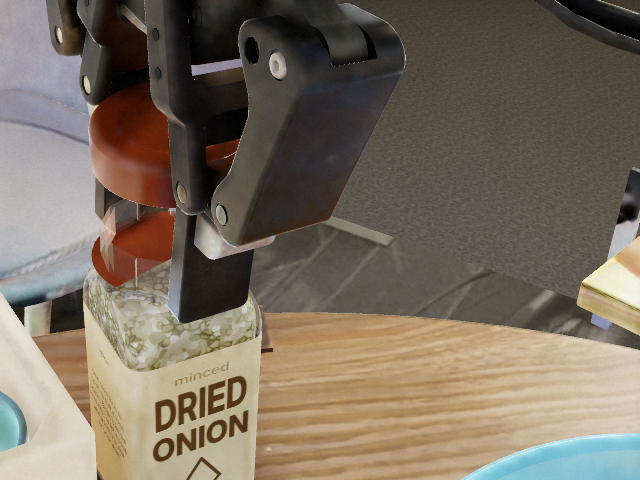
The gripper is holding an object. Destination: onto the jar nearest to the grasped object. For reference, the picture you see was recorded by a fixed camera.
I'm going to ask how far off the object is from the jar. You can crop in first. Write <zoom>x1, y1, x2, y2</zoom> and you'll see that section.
<zoom>30, 100, 280, 350</zoom>
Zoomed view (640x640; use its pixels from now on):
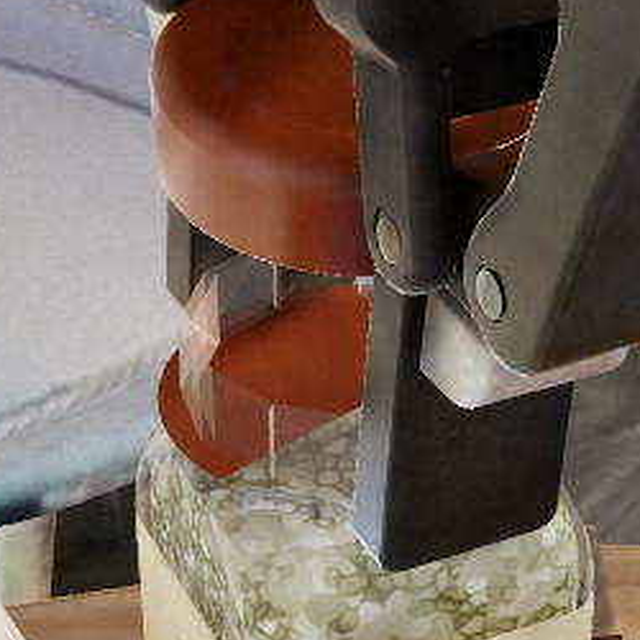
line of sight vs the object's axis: 56°
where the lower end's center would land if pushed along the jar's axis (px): (373, 310)
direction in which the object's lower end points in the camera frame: [-0.07, 0.78, 0.62]
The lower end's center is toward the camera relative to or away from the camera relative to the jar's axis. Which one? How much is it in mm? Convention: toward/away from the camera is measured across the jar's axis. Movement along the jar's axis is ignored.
away, 1.7 mm
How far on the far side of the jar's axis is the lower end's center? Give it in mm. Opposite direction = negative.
1.7
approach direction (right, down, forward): [-0.07, 0.82, 0.56]
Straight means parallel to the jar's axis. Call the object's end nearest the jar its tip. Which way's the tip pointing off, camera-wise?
Away from the camera.
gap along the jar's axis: 19.9 mm
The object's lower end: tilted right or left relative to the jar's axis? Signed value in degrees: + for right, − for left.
1
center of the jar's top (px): (360, 318)
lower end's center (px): (372, 152)
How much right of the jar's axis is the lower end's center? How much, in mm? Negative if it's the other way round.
1.4
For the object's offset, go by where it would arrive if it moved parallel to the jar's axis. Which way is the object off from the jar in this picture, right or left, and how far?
Right, 1.4 mm
